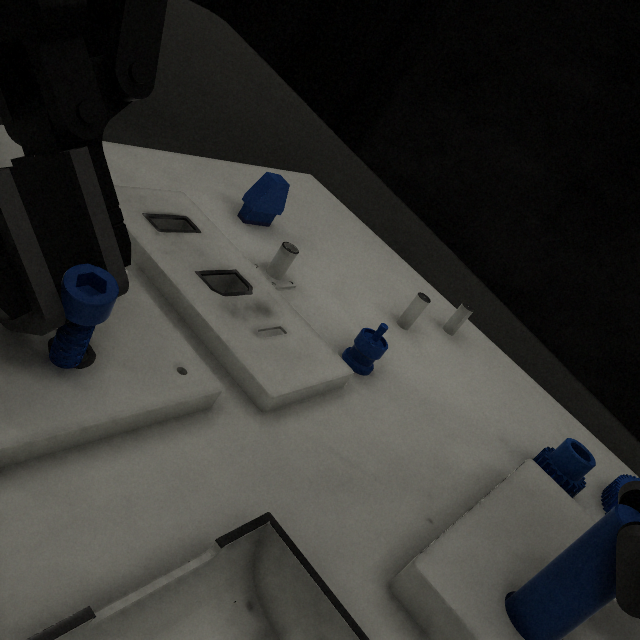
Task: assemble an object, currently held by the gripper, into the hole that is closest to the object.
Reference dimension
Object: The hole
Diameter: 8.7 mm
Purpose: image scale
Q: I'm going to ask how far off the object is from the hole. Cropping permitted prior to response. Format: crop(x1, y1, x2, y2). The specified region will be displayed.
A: crop(0, 240, 170, 410)
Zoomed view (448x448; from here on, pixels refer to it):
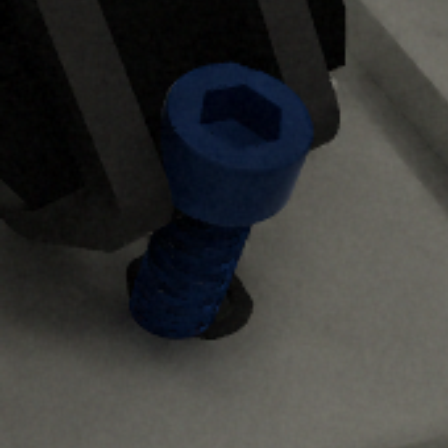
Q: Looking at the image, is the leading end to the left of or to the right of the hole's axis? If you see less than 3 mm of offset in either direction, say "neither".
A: neither
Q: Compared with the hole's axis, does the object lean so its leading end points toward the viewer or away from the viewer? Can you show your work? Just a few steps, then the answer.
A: If it were straight, the object would be seen about 50° from end-on
It's seen about 39° from end-on
Its upper end leans 50 - 39 = 11° toward the viewer, so its leading end points away from the viewer
So: Away
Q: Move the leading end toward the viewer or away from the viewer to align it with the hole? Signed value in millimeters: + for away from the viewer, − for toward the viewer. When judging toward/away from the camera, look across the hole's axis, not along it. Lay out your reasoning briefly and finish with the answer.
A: Leading end at (172, 307), hole at (190, 292)
Gap along the axis ≈ 1.2 mm
Pushed straight in, it lands at (168, 315)
Its miss has a component of 29.6 px toward the viewer
Scale that way ≈ 6.49 px/mm
Offset = 29.6 / 6.49 = 4.6 mm
So: 4.6
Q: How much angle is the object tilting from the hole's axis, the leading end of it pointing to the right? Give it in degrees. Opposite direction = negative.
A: 3
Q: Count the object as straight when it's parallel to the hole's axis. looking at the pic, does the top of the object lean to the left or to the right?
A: left
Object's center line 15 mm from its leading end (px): (209, 211)
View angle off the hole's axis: 51°
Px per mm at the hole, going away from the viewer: 6.3
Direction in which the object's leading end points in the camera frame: [-0.47, 0.63, 0.62]
